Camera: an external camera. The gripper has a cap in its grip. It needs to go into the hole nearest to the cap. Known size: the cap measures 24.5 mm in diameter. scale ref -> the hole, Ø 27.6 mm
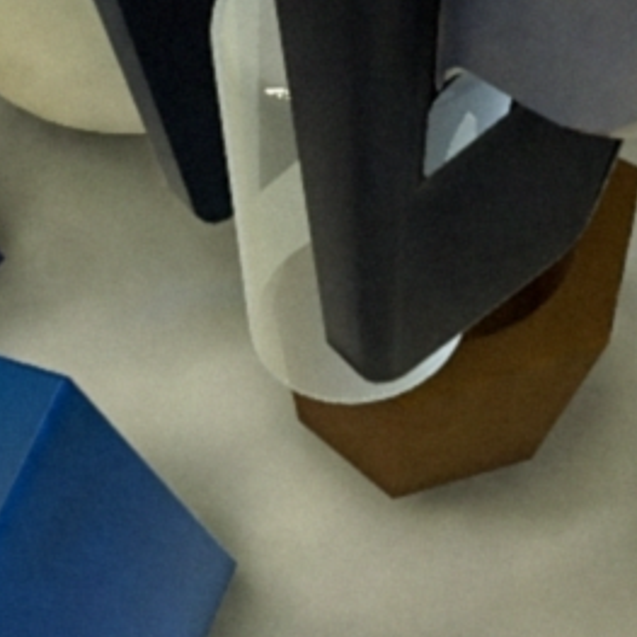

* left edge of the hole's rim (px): x=330, y=244
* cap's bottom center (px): x=354, y=310

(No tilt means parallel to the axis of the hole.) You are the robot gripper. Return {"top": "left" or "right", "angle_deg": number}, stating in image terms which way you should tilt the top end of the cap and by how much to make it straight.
{"top": "left", "angle_deg": 2.5}

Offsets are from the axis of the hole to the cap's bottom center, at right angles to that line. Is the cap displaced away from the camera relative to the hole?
No
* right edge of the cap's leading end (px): x=466, y=310
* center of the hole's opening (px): x=449, y=238
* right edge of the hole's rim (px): x=580, y=230
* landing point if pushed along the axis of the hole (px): x=354, y=317

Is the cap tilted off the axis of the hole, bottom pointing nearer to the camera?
yes

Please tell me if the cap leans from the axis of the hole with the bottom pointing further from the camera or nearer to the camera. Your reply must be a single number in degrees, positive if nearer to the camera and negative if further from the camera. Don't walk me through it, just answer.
2.7
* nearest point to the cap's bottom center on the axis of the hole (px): x=450, y=229
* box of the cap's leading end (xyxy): [249, 224, 465, 403]
